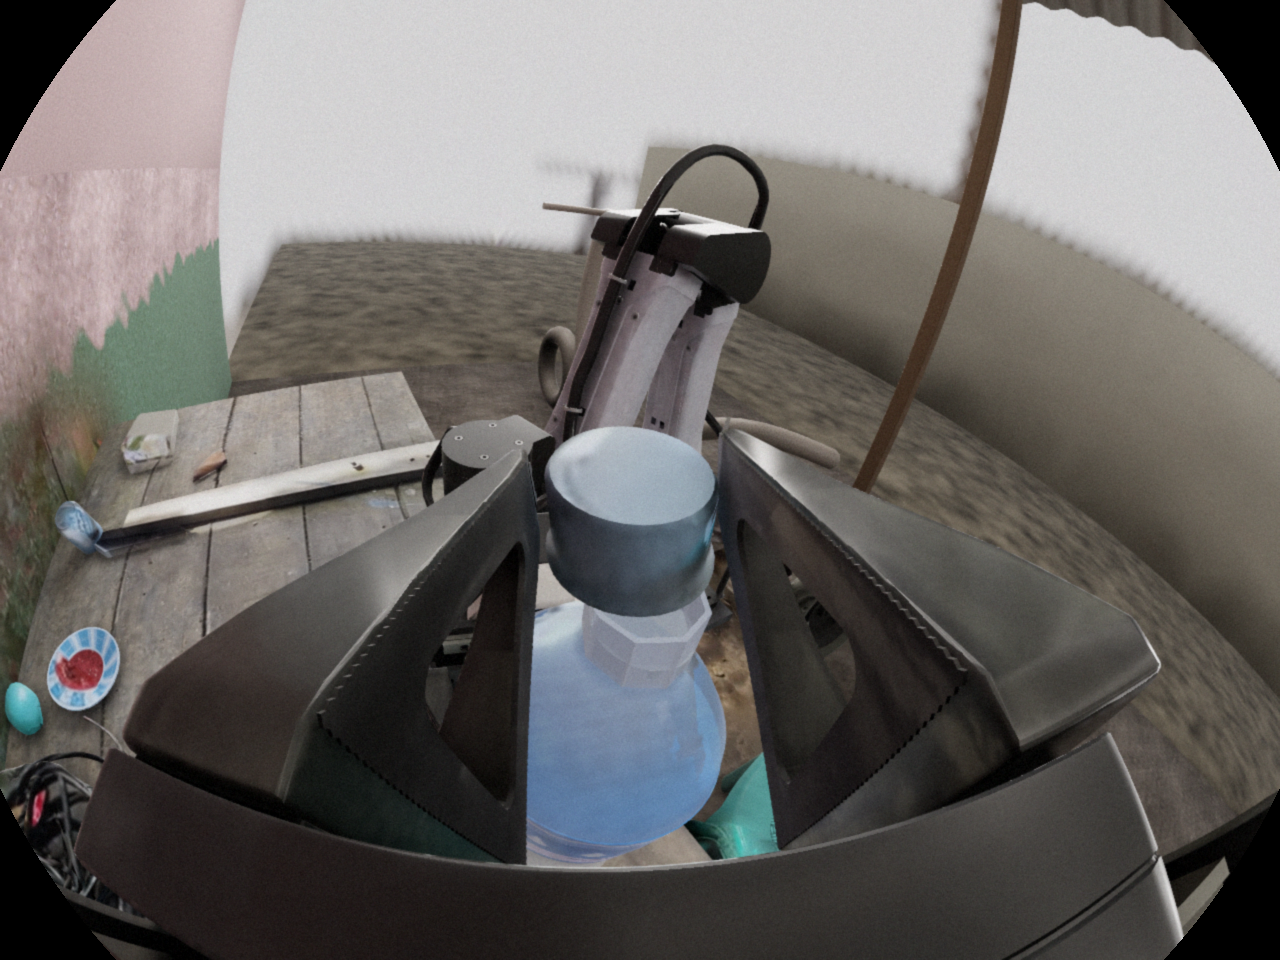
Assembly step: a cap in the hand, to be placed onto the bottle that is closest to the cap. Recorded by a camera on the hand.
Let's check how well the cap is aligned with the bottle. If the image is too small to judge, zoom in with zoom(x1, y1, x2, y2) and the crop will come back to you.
zoom(470, 330, 830, 690)
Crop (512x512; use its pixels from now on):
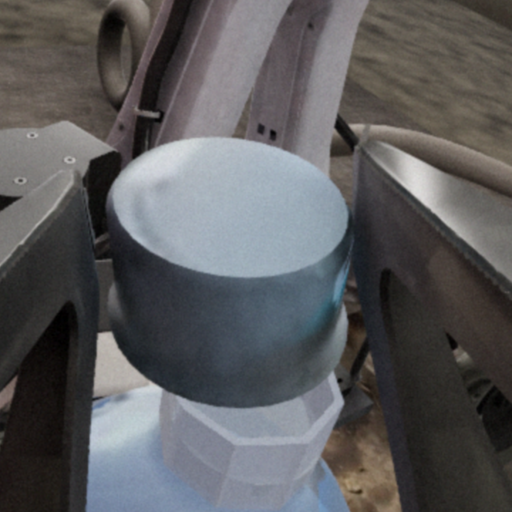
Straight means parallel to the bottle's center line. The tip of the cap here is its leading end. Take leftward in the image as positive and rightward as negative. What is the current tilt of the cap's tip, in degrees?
-5°
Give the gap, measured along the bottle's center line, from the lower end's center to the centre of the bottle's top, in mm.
12.7 mm
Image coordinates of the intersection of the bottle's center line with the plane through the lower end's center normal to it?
(277, 317)
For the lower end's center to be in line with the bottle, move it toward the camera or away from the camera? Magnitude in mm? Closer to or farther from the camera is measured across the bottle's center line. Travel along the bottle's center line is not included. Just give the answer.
away, 2.4 mm
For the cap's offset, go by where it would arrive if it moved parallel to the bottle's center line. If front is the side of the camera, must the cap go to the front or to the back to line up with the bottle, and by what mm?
To the back, 2.4 mm.
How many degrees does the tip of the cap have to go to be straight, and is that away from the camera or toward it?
6°, toward the camera
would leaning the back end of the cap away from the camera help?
yes
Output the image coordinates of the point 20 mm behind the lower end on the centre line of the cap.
(240, 202)
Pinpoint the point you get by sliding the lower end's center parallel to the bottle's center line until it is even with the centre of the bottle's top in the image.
(212, 375)
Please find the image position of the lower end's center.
(227, 314)
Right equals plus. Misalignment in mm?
-7.0 mm
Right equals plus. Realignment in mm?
7.0 mm
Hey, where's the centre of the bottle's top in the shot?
(258, 376)
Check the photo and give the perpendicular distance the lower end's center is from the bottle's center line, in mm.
7.4 mm
